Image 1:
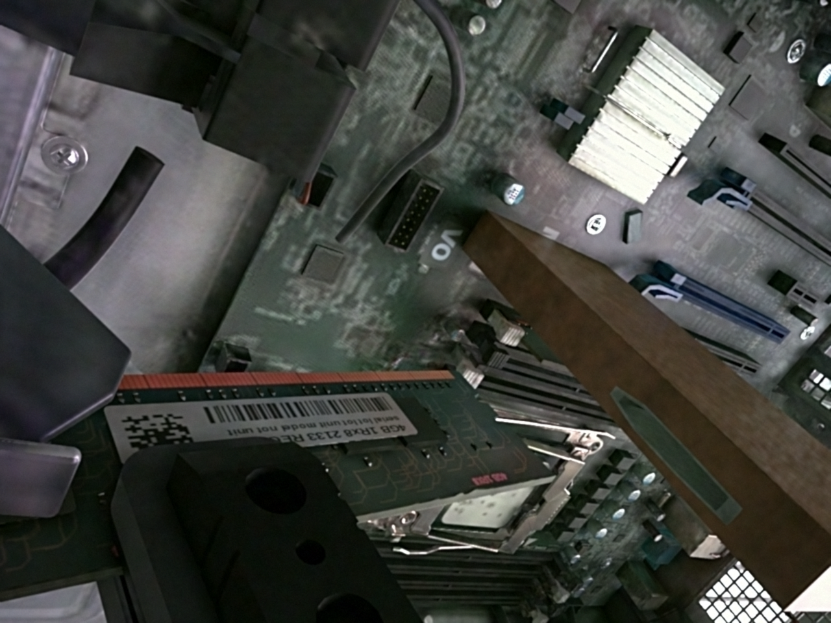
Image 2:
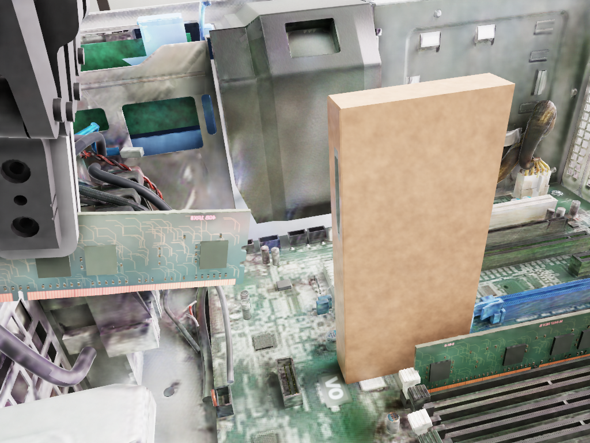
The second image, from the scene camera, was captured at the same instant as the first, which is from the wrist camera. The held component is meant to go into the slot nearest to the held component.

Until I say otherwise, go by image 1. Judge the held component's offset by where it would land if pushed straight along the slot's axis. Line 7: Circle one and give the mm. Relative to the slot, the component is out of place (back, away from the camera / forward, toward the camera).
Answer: Back, away from the camera, 12.4 mm
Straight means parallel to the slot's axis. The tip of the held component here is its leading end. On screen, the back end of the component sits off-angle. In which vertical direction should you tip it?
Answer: Up
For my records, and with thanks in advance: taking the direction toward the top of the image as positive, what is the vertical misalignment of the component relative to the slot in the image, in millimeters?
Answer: -2.5 mm
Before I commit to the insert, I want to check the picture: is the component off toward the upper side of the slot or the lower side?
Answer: It's off toward the lower side in the picture.
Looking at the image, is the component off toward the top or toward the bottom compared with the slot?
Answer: It's off toward the bottom of the image.
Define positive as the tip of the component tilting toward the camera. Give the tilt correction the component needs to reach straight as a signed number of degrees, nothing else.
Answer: 8
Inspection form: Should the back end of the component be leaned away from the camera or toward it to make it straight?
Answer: The back end should be leaned 8° away from the camera.
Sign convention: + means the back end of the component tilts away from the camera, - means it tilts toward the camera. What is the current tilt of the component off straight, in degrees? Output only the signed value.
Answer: -8
